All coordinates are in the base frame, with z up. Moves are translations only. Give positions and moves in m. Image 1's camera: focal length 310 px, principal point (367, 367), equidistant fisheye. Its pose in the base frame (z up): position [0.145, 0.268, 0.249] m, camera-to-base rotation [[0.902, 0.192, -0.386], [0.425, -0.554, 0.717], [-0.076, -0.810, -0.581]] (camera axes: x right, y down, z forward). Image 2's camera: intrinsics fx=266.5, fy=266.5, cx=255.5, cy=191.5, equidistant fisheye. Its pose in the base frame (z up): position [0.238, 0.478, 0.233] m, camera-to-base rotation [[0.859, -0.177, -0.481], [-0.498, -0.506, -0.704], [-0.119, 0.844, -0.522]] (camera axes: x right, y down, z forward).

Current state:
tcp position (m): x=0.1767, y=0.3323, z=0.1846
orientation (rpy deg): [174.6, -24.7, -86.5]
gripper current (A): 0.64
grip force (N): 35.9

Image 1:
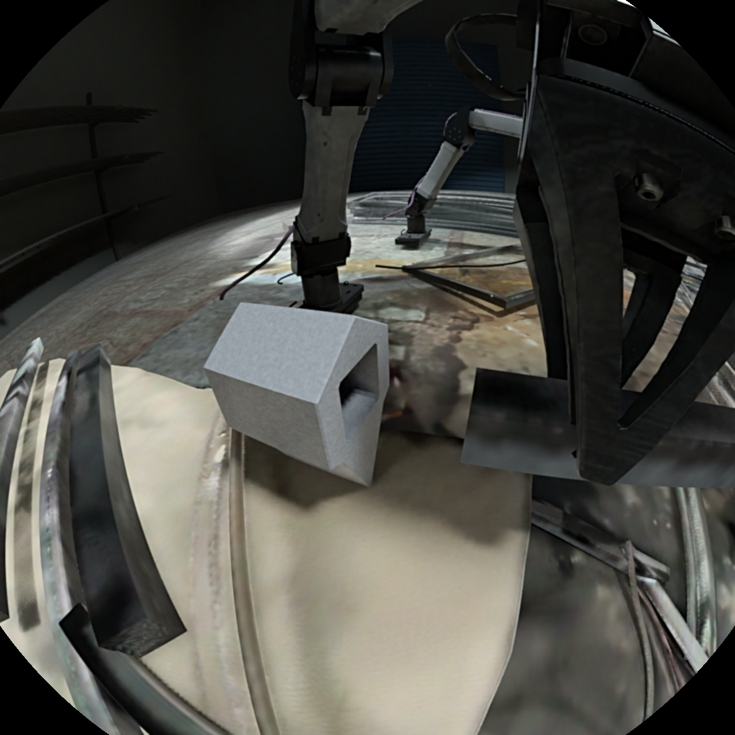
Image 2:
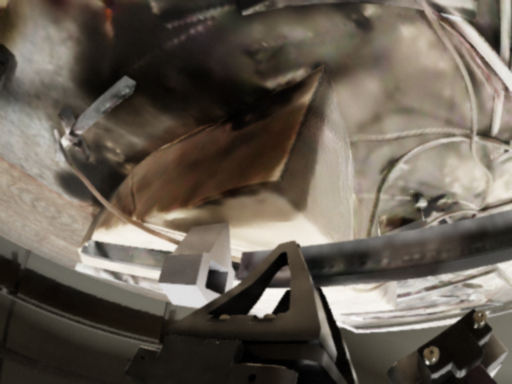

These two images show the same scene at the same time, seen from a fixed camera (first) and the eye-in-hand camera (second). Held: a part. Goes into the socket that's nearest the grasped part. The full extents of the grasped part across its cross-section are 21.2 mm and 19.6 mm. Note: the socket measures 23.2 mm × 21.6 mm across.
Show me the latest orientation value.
[174.6, -24.7, -86.5]
